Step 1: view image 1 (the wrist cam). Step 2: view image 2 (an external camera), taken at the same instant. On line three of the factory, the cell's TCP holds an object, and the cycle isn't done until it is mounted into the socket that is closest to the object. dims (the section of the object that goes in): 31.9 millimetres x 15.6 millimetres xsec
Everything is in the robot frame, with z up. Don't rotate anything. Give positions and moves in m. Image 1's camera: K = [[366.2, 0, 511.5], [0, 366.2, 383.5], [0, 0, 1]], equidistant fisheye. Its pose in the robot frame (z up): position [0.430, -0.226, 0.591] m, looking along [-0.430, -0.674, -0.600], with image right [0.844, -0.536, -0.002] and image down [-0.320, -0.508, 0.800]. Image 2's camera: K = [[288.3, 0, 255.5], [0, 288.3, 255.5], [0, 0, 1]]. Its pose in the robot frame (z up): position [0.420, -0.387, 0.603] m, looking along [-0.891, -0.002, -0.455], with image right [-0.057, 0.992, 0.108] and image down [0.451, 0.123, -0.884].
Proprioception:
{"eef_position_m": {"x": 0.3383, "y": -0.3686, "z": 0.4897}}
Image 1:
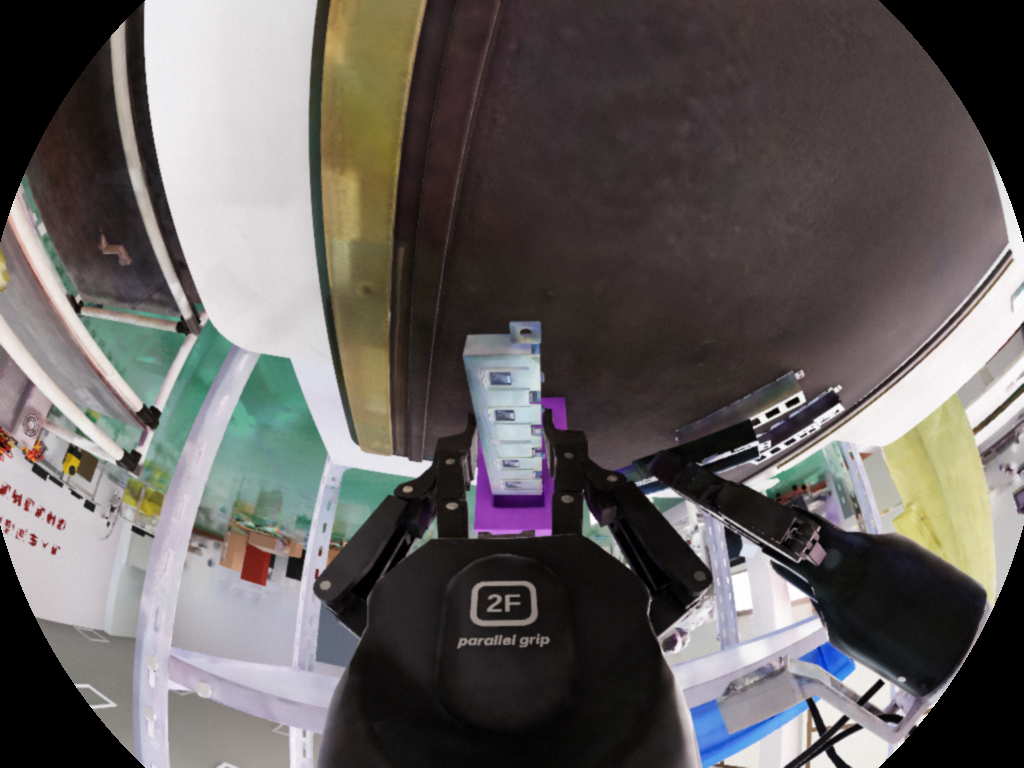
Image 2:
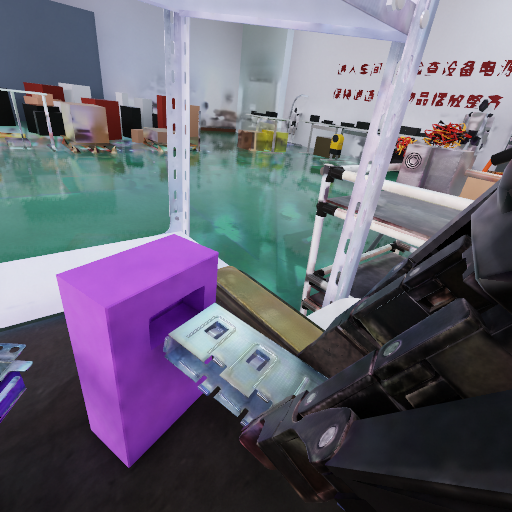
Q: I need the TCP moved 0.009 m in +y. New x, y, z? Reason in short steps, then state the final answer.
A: Now at {"x": 0.3383, "y": -0.3686, "z": 0.4897}
Move by {"x": 0.0000, "y": 0.0090, "z": 0.0000}
x: 0.3383 + 0.0000 = 0.3383
y: -0.3686 + 0.0090 = -0.3596
z: 0.4897 + 0.0000 = 0.4897
=> {"x": 0.3383, "y": -0.3596, "z": 0.4897}
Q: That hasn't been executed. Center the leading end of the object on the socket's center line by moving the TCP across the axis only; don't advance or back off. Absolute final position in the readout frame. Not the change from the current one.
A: {"x": 0.3385, "y": -0.3687, "z": 0.4932}
